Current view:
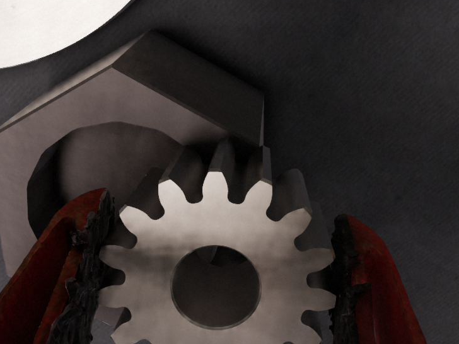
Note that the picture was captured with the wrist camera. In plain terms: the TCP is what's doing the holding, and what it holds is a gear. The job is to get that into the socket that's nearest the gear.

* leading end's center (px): (225, 233)
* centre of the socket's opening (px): (124, 215)
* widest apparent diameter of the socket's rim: 200 px
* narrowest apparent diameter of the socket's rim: 171 px
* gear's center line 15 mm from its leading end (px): (220, 262)
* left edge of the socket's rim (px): (27, 183)
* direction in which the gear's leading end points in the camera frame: [0.02, -0.20, 0.98]
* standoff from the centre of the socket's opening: 4.0 mm
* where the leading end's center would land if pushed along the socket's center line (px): (226, 224)
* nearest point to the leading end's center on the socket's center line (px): (120, 224)

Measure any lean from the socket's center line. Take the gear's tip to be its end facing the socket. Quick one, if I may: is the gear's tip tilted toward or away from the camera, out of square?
Away

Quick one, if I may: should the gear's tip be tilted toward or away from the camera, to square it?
Toward
